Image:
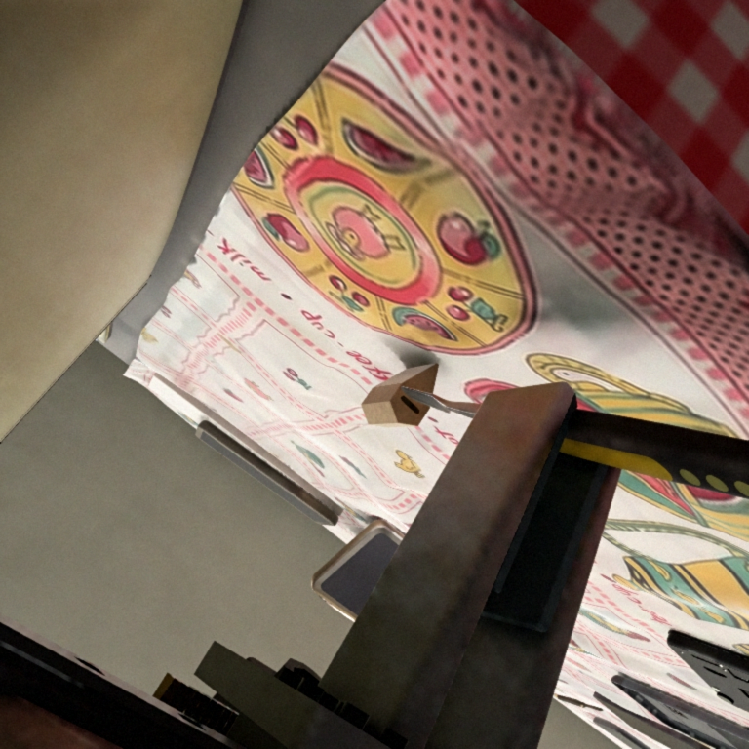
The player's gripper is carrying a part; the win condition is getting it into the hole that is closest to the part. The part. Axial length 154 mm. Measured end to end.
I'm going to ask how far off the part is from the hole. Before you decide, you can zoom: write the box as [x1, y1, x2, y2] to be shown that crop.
[360, 350, 460, 450]
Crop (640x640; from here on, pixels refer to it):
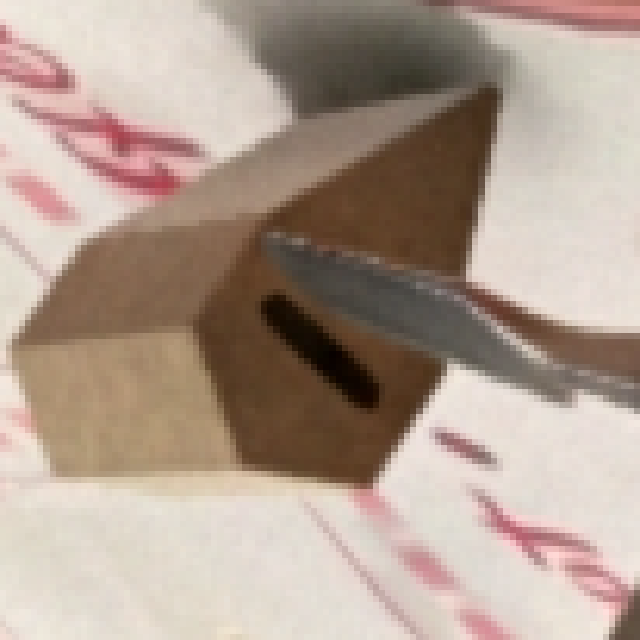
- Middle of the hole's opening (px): [321, 351]
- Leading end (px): [289, 275]
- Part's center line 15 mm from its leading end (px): [441, 307]
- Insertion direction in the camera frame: [-0.43, 0.09, 0.90]
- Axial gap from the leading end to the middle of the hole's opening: 5.0 mm
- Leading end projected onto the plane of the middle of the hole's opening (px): [243, 282]
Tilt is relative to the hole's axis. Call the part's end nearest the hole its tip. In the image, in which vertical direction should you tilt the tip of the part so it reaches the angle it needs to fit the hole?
Down
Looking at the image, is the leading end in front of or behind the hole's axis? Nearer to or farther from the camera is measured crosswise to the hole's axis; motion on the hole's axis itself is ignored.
In front
